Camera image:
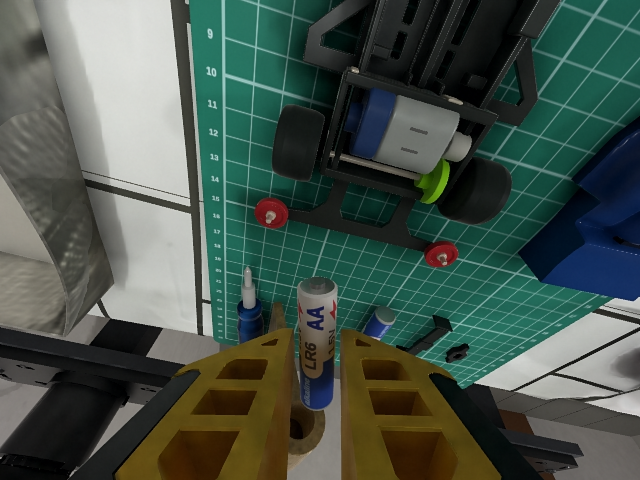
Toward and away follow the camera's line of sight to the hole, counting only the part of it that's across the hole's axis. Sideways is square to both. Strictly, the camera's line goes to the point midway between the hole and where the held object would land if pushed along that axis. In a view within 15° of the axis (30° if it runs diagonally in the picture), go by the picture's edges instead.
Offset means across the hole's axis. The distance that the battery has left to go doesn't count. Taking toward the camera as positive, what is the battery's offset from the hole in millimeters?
-1.0 mm
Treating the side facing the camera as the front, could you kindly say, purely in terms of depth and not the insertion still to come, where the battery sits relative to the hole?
Behind it
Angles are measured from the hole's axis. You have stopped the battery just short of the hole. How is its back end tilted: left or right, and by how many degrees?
Left, 20.9°
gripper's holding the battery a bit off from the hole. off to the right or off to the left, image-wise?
to the right
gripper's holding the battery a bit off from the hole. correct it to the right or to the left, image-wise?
to the left
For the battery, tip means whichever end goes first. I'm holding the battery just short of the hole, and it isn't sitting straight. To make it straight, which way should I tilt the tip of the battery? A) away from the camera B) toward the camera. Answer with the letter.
A
